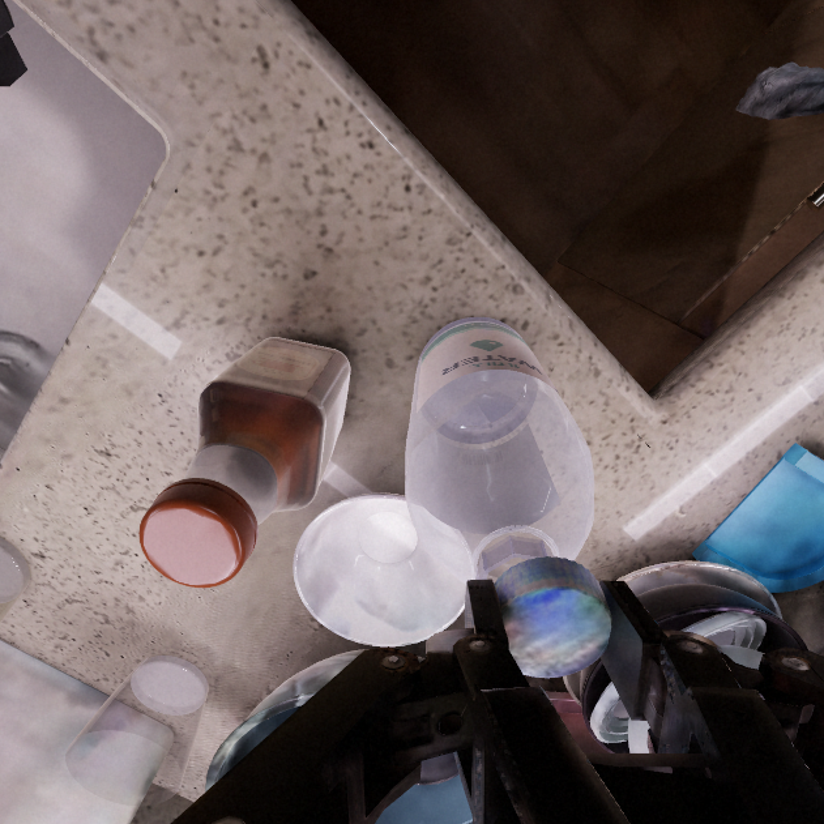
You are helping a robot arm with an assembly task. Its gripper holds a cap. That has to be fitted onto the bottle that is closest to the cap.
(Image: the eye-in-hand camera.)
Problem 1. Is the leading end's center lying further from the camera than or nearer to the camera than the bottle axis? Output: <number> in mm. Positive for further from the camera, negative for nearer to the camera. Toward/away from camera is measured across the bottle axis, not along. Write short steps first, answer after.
Leading end at (543, 603), bottle at (521, 589)
Gap along the axis ≈ 14.0 mm
Pushed straight on, it lands at (536, 576)
Its miss has a component of 10.3 px nearer to the camera
Scale that way ≈ 2.62 px/mm
Offset = 10.3 / 2.62 = 3.9 mm
So: -3.9
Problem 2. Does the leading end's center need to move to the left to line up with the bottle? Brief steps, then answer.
Leading end at (543, 603), bottle at (521, 589)
Gap along the axis ≈ 14.0 mm
Pushed straight on, it lands at (536, 576)
Its miss has a component of 18.1 px to the right
Scale that way ≈ 3.25 px/mm
Offset = 18.1 / 3.25 = 5.6 mm
So: Yes
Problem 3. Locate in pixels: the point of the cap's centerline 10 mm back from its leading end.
(549, 625)
